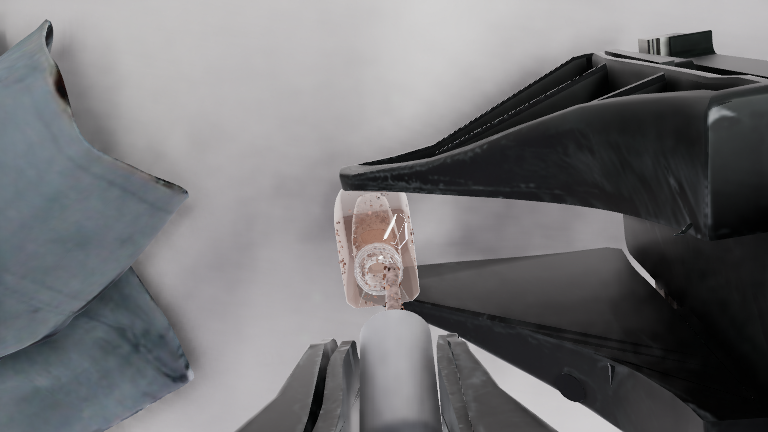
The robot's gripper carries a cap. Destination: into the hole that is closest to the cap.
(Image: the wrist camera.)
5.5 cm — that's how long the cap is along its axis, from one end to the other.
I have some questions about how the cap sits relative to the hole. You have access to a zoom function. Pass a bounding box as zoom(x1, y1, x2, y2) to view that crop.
zoom(300, 200, 450, 350)
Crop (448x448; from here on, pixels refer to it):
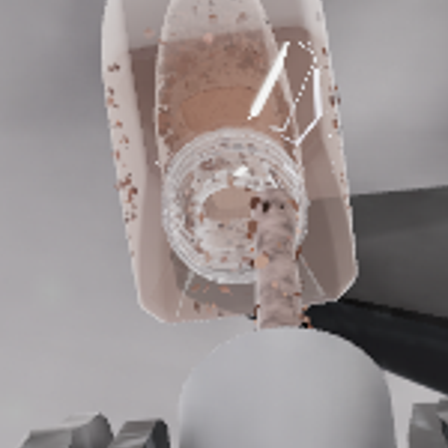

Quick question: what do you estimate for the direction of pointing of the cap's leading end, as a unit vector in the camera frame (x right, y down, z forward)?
[-0.03, -0.52, 0.85]

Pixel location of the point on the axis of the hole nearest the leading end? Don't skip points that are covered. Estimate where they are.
(236, 236)

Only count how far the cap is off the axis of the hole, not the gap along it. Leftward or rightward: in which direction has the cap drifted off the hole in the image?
Rightward

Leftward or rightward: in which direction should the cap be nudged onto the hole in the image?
Leftward

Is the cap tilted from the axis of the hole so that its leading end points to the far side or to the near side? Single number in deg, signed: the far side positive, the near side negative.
-17

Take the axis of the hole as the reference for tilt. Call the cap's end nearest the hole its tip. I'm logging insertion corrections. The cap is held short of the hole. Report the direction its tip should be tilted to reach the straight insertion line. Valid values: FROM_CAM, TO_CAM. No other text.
FROM_CAM

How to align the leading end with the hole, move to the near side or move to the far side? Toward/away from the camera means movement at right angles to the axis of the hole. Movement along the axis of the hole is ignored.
Far side

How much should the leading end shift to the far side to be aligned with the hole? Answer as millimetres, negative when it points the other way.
+3

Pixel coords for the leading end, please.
(271, 203)

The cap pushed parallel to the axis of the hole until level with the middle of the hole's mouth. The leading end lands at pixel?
(270, 191)

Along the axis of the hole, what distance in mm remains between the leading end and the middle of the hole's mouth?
3 mm
